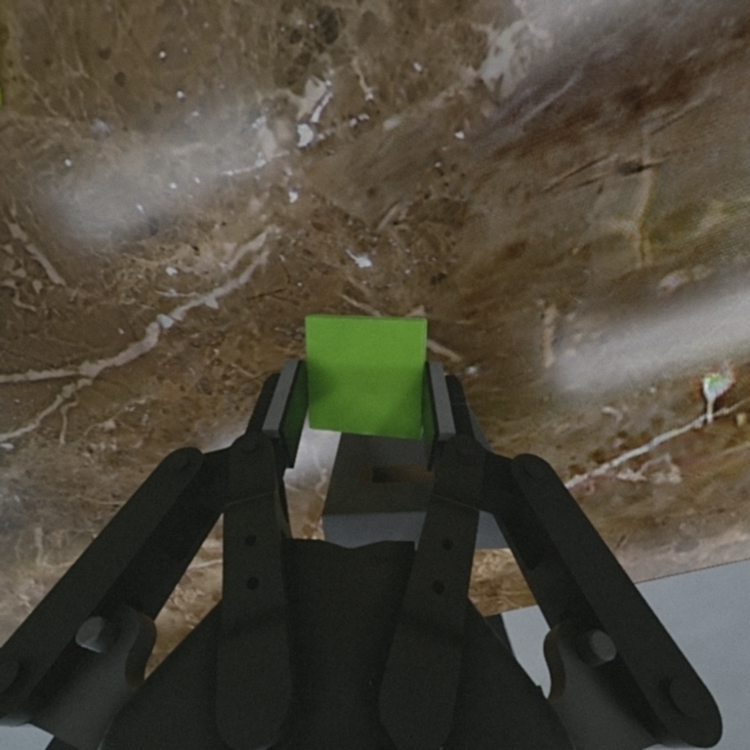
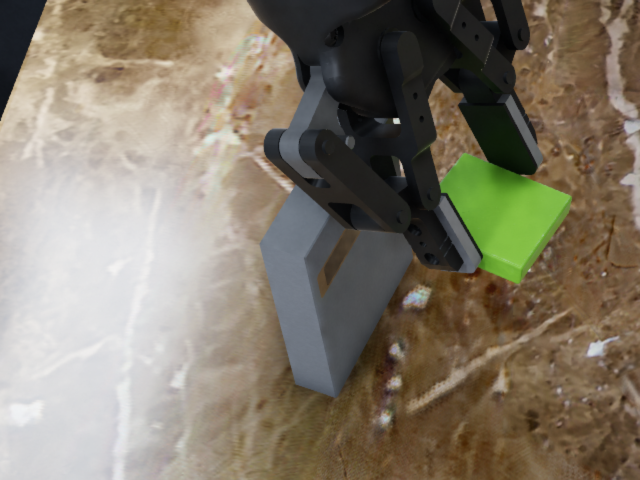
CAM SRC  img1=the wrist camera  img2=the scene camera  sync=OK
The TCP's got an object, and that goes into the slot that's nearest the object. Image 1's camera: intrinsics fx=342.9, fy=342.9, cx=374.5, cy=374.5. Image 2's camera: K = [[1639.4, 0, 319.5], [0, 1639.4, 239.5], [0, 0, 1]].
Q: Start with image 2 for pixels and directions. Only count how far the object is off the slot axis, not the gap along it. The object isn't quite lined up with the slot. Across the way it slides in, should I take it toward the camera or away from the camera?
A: toward
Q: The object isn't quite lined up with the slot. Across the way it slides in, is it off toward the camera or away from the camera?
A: away
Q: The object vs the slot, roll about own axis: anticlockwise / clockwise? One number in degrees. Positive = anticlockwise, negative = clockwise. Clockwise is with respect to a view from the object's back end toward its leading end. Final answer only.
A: -10.5
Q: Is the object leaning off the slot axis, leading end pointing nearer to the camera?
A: yes
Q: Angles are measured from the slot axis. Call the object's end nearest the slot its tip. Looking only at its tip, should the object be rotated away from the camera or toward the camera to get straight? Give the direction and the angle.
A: Away from the camera, 2.6°
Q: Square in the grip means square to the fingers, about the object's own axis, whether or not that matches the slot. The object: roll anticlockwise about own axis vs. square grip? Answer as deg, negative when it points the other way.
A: -10.9
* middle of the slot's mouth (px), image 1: [426, 472]
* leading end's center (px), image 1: [365, 430]
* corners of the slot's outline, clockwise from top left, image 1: [371, 467], [478, 463], [485, 479], [370, 483]
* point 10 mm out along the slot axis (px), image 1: [426, 454]
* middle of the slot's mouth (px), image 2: [353, 229]
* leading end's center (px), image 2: [435, 193]
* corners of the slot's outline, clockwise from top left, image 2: [378, 174], [381, 193], [327, 286], [323, 268]
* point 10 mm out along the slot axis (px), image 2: [375, 236]
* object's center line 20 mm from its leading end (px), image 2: [480, 212]
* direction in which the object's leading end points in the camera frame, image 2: [-0.87, -0.39, 0.32]
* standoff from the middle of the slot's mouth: 24.9 mm
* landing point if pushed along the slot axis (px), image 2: [379, 177]
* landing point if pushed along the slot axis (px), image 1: [369, 479]
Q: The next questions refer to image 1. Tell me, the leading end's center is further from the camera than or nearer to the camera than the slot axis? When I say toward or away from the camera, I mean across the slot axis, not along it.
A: nearer
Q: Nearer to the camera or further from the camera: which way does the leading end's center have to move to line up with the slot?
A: further
